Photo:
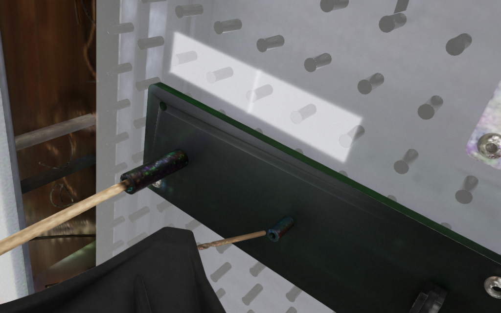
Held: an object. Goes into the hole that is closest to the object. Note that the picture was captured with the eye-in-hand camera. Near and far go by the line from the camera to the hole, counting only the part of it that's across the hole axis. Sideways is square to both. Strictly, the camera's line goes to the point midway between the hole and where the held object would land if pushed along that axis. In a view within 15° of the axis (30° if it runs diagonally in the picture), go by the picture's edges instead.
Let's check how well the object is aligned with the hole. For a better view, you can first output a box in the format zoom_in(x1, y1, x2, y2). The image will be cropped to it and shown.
zoom_in(190, 200, 290, 300)
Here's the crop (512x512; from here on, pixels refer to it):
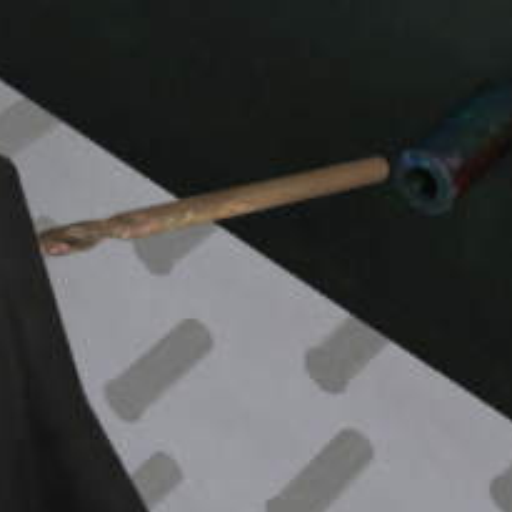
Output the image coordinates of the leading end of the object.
(381, 168)
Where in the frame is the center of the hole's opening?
(422, 183)
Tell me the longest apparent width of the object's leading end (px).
26
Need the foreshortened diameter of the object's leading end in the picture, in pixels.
17
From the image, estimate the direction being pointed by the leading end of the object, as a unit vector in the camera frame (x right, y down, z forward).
[0.72, -0.04, 0.69]
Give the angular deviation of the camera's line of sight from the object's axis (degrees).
46
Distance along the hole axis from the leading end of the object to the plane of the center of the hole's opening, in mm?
1.8 mm
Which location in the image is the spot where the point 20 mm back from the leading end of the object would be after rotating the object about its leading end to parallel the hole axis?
(250, 281)
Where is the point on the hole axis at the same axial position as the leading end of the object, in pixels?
(411, 192)
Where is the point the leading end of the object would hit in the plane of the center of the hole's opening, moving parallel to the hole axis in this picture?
(391, 159)
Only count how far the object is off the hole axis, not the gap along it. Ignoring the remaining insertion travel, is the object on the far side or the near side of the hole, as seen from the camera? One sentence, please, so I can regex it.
It is on the far side.
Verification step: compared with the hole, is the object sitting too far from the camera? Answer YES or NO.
YES
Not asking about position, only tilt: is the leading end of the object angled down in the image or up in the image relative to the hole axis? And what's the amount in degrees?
19° down
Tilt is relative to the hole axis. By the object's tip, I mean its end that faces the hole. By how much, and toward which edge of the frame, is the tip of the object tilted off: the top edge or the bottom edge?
19° toward the bottom edge
